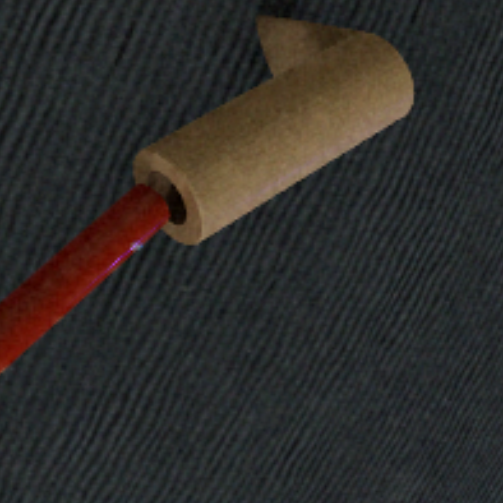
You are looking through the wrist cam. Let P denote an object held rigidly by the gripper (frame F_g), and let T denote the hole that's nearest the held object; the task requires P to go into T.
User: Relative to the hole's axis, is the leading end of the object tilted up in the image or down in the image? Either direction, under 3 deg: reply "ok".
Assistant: Up
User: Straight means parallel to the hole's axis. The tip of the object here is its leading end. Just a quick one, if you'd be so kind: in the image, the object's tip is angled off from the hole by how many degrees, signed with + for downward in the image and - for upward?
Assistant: -9°
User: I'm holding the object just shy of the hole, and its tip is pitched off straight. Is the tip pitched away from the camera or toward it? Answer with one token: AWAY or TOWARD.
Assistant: AWAY
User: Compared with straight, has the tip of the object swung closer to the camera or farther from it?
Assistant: farther
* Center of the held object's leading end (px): (151, 203)
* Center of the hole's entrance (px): (166, 198)
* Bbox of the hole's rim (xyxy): [147, 170, 186, 225]
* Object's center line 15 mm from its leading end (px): (86, 261)
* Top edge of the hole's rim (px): (150, 171)
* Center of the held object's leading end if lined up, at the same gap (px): (153, 205)
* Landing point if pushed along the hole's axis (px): (164, 196)
